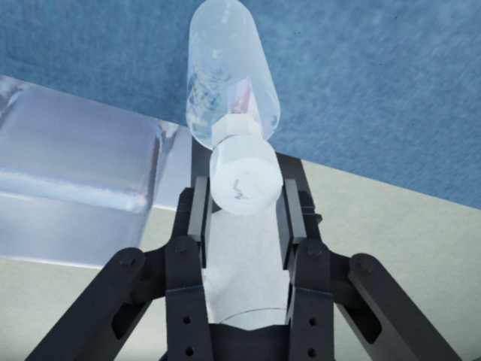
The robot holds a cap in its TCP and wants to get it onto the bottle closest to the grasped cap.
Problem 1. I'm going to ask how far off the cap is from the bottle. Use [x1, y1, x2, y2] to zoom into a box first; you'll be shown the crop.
[180, 110, 290, 220]
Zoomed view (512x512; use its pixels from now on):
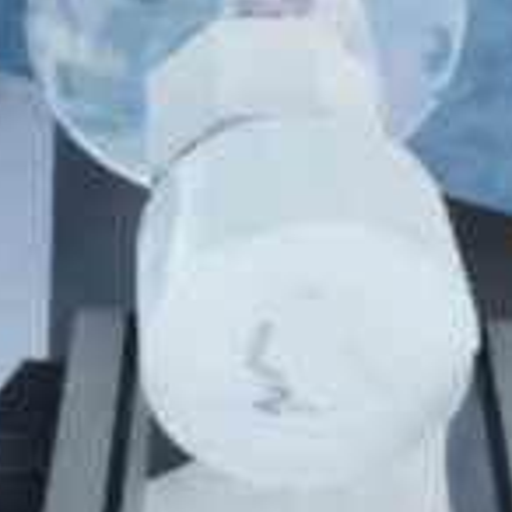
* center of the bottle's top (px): x=273, y=209
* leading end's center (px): x=292, y=241
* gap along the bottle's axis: 5.0 mm
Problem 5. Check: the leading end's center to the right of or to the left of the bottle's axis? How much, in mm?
right, 1.6 mm
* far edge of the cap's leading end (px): x=306, y=358
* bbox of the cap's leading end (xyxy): [138, 109, 445, 359]
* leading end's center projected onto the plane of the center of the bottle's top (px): x=288, y=211
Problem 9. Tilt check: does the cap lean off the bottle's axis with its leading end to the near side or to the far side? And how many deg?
far side, 7 degrees
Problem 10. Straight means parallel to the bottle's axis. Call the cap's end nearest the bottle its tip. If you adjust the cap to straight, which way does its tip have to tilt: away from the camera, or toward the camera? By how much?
Toward the camera, 7 degrees
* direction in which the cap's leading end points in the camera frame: [-0.08, -0.62, 0.78]
